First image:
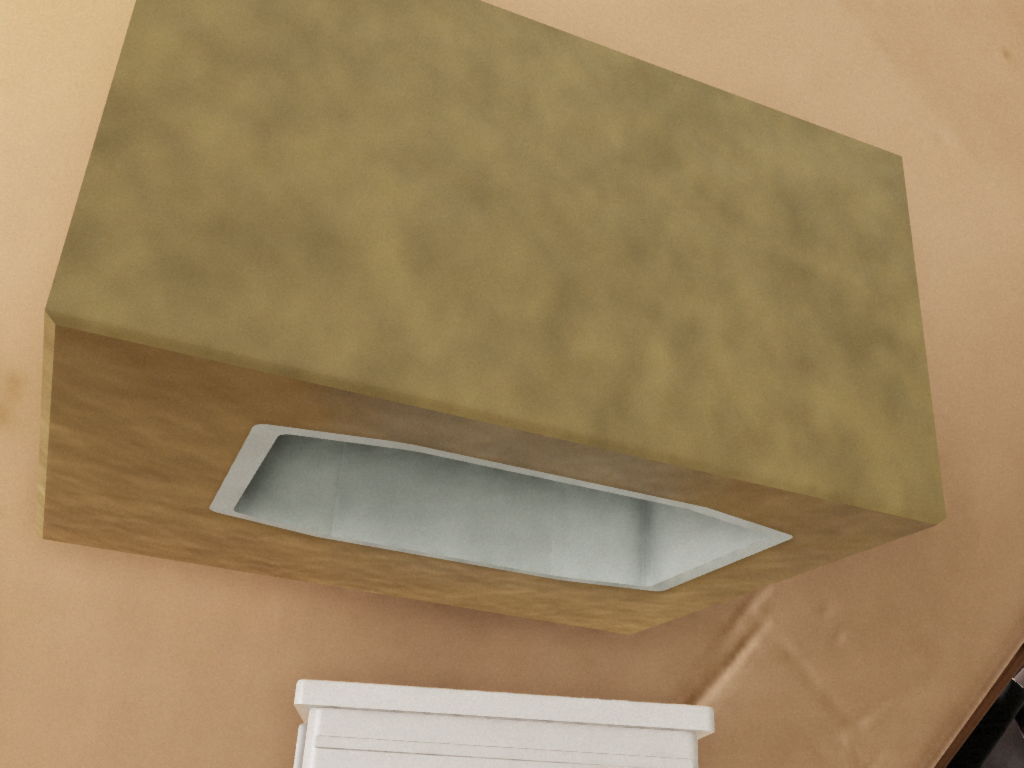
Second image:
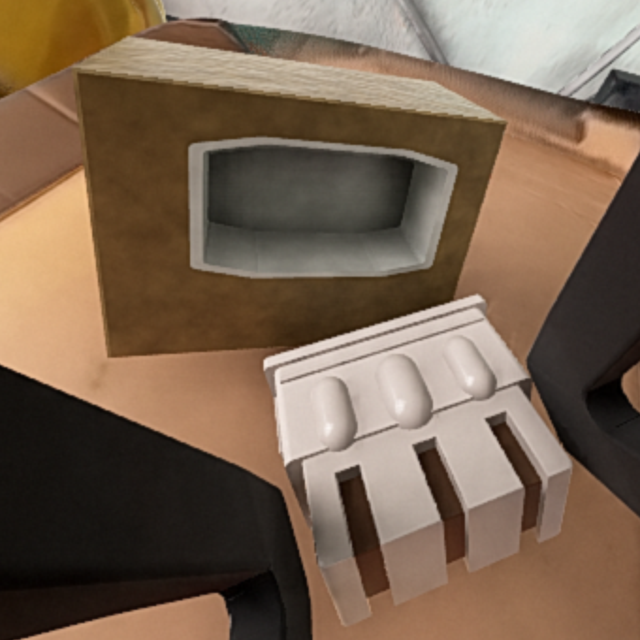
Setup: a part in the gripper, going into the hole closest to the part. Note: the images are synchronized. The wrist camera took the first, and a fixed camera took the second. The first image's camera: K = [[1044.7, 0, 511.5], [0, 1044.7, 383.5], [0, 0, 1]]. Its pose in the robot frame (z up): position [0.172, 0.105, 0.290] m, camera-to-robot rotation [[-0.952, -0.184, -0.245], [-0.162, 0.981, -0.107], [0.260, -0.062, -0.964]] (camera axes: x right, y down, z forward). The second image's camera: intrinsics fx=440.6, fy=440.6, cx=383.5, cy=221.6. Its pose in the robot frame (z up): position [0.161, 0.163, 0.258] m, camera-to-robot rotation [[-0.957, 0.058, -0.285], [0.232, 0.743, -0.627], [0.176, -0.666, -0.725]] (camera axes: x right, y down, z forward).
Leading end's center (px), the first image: (499,706)
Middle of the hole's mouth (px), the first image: (496,523)
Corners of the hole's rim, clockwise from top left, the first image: (285,423), (784,529), (639,591), (228,517)
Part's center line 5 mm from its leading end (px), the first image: (497,754)
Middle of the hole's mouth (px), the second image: (329,215)
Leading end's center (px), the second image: (383,362)
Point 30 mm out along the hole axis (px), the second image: (369,320)
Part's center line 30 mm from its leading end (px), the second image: (443,515)
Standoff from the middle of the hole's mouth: 11.6 mm
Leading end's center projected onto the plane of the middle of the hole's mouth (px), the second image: (368,323)
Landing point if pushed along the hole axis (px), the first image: (506,602)
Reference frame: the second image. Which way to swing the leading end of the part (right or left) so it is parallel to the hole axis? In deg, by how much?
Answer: Right, 1°
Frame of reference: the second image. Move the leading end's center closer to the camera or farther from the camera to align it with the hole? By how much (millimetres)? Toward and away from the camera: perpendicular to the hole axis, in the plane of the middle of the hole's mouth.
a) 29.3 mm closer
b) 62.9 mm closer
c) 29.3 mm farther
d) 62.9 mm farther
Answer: a
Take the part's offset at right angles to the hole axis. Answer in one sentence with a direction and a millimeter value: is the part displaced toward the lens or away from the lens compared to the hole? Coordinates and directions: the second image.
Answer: It is displaced 29.3 mm away from the lens.
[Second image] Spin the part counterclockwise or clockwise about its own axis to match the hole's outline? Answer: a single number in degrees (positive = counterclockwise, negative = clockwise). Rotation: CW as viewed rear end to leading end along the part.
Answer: -17
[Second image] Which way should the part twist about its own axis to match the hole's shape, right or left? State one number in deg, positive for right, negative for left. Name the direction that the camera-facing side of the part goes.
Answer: 17
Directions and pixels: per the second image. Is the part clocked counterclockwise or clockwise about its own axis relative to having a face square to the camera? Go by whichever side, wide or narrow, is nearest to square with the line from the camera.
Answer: Clockwise
